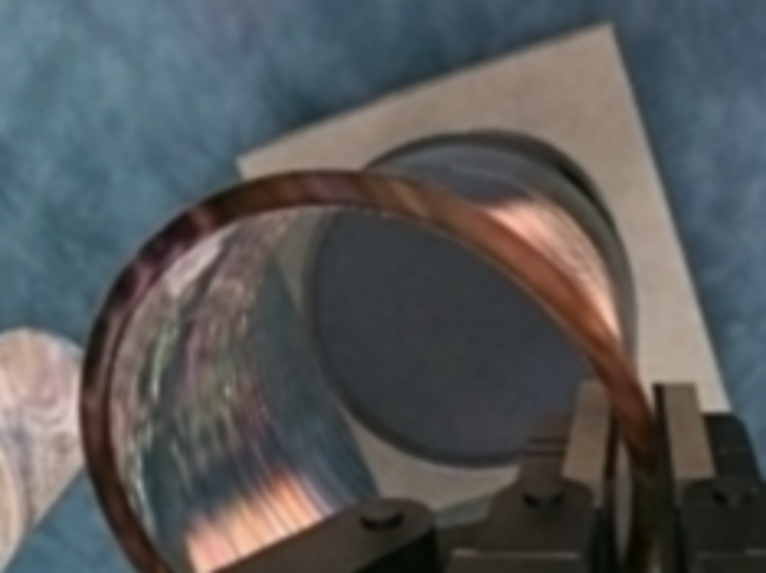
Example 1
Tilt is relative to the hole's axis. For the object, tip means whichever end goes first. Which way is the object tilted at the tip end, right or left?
Right
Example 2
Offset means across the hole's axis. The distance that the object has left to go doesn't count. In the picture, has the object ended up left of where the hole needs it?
Yes
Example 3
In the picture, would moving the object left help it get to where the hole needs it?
No
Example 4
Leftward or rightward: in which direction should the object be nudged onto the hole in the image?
Rightward
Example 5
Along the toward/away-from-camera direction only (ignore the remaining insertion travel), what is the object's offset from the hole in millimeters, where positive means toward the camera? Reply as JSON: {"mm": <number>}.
{"mm": 8}
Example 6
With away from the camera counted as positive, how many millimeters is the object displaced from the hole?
-8 mm
